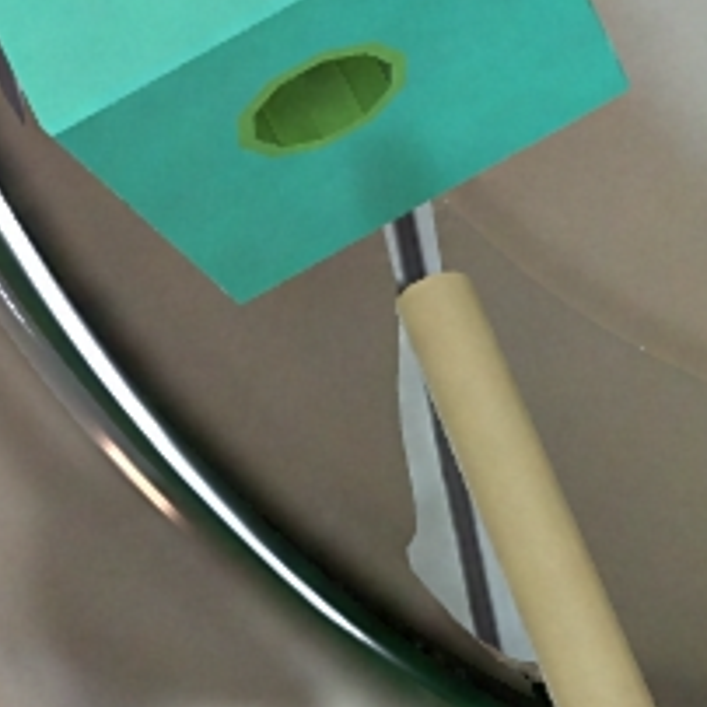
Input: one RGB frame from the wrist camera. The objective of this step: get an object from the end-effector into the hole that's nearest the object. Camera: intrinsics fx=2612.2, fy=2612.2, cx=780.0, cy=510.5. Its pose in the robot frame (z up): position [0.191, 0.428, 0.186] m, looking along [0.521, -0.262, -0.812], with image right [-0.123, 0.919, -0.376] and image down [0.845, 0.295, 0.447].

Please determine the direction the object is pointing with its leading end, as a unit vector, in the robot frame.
[-0.49, -0.70, -0.52]

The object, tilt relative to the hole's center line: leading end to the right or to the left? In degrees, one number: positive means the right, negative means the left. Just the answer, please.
5

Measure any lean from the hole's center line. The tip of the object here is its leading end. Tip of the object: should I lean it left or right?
Left.

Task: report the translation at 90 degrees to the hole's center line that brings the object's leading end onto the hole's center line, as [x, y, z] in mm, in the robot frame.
[-1.8, 0.1, 2.2]

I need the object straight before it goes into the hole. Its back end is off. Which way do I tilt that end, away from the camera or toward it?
Away from the camera.

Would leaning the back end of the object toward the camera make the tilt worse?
Yes

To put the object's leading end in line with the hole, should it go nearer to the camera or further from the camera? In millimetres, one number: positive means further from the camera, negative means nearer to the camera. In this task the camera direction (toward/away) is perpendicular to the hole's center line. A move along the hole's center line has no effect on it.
-2.8

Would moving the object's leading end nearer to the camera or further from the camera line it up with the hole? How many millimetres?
nearer, 2.8 mm

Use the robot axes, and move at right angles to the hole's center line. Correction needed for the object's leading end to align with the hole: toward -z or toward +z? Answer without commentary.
+z
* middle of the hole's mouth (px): [323, 101]
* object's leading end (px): [433, 294]
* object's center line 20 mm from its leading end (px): [566, 615]
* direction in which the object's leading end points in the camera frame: [-0.39, -0.85, 0.35]
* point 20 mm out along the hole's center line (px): [487, 412]
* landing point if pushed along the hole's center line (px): [340, 118]
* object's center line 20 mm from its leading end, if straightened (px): [601, 613]
